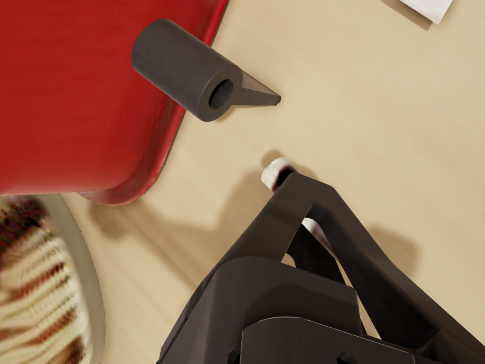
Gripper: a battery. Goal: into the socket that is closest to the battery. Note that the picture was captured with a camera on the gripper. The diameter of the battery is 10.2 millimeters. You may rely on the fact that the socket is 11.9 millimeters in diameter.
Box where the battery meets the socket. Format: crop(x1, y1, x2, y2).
crop(130, 30, 330, 230)
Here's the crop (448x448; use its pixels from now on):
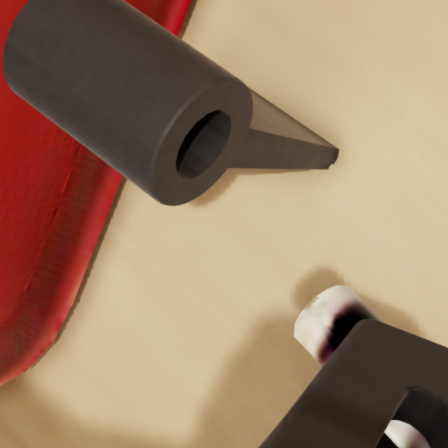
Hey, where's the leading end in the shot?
(315, 305)
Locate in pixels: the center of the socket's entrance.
(203, 144)
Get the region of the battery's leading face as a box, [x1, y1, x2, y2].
[287, 278, 343, 332]
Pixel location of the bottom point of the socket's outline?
(180, 177)
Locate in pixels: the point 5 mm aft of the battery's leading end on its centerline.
(338, 330)
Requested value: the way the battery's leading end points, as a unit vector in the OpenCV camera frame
[-0.62, -0.68, 0.39]
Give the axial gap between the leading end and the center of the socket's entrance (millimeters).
31.4 mm
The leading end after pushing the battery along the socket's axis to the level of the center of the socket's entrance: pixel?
(157, 186)
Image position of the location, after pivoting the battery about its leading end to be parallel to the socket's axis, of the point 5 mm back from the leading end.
(342, 326)
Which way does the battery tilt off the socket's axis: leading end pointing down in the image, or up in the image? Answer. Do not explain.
up
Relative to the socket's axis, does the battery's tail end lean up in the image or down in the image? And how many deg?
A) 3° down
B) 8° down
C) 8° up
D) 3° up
B
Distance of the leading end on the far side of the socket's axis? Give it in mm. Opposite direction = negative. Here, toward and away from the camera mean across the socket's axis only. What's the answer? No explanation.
-3.9
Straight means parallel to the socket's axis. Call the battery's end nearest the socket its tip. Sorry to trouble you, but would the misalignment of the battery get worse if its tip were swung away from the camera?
Yes
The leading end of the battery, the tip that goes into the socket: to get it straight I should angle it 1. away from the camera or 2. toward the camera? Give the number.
2
